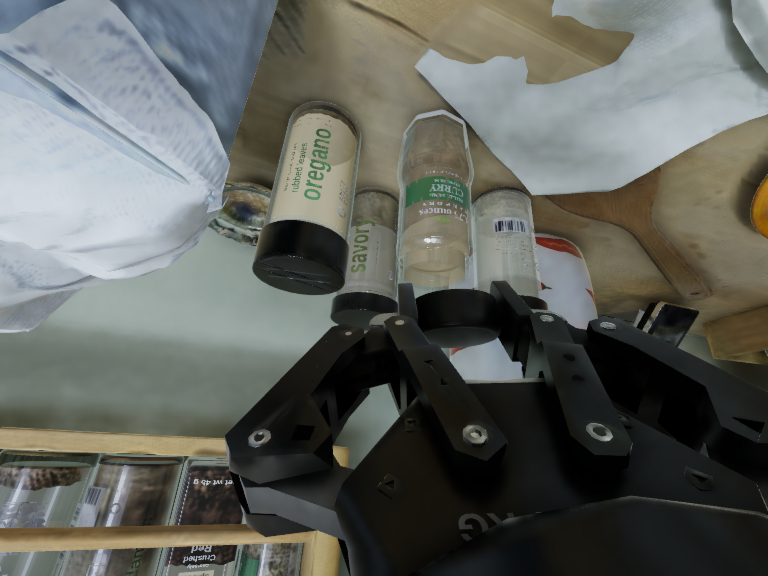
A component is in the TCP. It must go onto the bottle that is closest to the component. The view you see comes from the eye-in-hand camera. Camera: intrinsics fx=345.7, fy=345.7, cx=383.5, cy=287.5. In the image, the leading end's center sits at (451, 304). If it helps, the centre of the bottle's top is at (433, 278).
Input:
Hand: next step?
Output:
Tilt the component's tail end 4° left, pivoting on its leading end. Shift the component 9.0 mm left and 8.8 mm away from the camera. Then push it straight on.

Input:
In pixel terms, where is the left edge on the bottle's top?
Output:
(398, 278)

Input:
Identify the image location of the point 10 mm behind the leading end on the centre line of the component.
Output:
(453, 324)

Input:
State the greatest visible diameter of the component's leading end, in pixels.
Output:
86 px

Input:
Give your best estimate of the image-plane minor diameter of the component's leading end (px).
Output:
29 px

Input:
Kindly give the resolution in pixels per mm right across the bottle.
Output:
1.9

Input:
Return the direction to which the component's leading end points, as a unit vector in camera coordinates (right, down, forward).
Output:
[0.00, -0.92, 0.40]

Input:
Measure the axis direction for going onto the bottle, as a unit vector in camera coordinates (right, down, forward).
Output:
[0.07, -0.91, 0.40]

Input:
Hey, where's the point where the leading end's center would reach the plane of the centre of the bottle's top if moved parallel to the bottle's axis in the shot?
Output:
(451, 270)

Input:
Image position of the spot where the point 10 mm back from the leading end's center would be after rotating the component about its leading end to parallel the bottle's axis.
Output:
(452, 324)

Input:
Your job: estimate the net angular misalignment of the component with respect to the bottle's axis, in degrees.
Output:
4°
